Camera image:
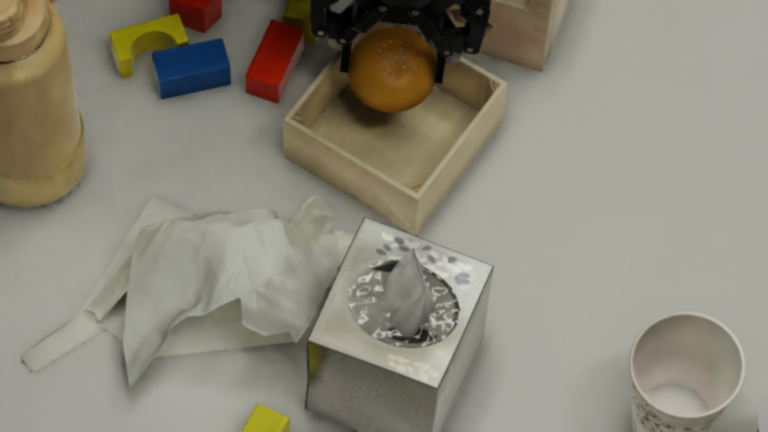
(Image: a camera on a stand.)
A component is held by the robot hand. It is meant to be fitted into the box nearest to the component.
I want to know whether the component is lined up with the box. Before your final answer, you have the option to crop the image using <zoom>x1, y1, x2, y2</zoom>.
<zoom>260, 0, 650, 390</zoom>
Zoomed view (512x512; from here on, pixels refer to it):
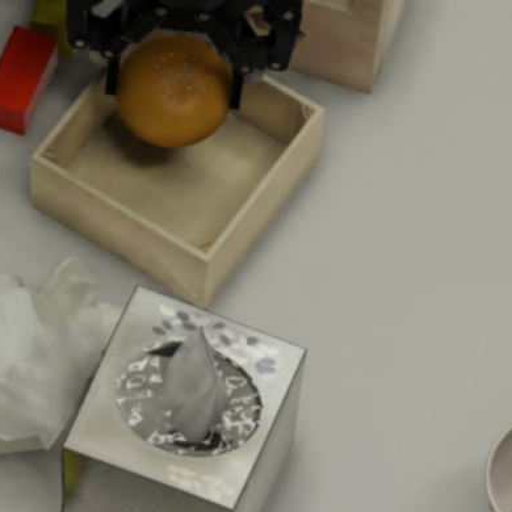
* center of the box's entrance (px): [179, 133]
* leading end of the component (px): [173, 92]
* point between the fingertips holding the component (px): [172, 98]
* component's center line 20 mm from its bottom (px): [174, 80]
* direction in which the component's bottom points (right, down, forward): [-0.05, 0.31, 0.95]
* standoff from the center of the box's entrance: 7.5 mm
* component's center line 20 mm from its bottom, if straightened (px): [173, 75]
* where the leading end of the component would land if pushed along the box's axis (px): [172, 98]
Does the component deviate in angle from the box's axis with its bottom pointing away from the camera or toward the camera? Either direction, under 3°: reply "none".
away
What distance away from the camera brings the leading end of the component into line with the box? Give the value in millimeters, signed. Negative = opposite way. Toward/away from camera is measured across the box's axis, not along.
-24.2
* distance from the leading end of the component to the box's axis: 24.8 mm
